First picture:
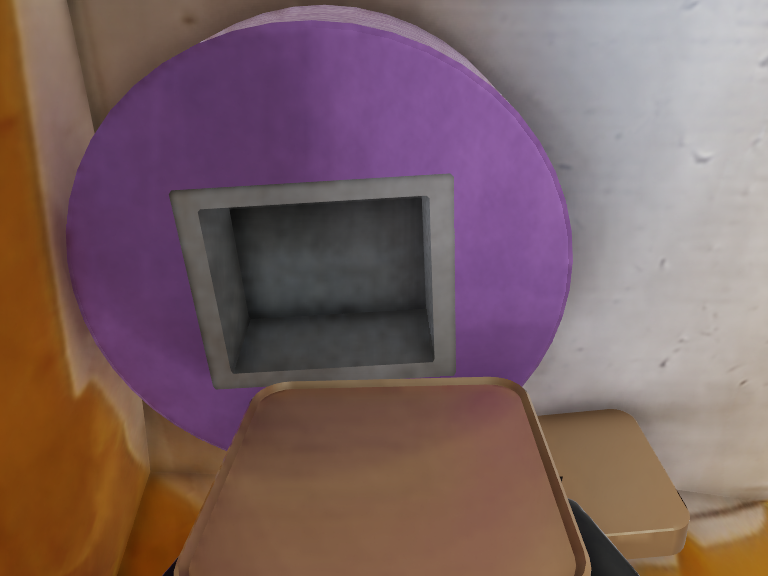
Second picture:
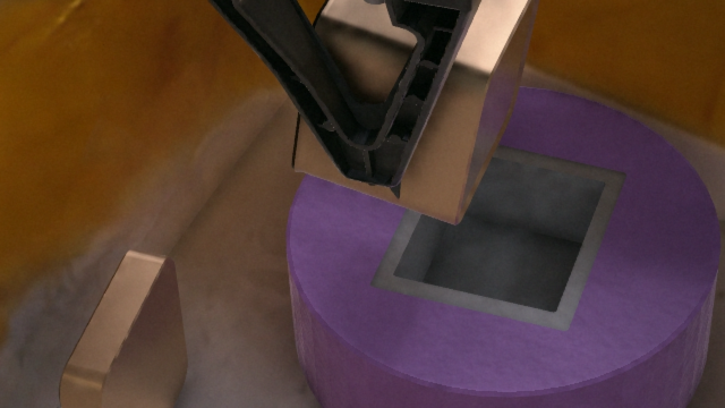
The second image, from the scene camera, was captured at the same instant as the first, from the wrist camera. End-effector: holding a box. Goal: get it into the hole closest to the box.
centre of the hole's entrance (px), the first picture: (323,291)
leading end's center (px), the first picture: (393,472)
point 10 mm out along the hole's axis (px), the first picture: (320,315)
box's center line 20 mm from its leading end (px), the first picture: (391,555)
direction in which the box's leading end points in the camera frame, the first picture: [0.03, -0.35, 0.94]
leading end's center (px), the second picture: (404,146)
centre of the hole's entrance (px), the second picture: (501,227)
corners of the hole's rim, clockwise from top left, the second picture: (452,148), (606,181), (555,314), (392,275)
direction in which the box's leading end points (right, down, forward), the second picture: [-0.12, 0.70, 0.71]
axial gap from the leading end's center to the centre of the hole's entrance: 33.5 mm
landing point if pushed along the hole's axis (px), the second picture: (407,245)
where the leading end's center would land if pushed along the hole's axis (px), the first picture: (388,364)

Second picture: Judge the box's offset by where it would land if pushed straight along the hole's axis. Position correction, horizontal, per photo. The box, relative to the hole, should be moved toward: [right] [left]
Right

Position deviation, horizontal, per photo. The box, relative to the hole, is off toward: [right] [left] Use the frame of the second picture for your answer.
Left

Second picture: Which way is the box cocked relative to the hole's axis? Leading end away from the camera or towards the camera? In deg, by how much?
0 degrees

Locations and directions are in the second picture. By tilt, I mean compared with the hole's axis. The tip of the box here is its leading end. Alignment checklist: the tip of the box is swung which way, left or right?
left

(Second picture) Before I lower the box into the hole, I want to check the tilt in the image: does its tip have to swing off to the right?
Yes

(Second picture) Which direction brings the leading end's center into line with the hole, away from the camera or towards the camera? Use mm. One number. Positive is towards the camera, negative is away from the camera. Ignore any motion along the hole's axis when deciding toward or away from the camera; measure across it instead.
-5.9

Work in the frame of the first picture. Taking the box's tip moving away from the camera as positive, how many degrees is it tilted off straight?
8°

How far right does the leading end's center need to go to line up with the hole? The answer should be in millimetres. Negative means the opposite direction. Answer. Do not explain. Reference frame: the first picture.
-15.0

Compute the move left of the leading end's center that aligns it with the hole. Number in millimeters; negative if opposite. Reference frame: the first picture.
+15.0
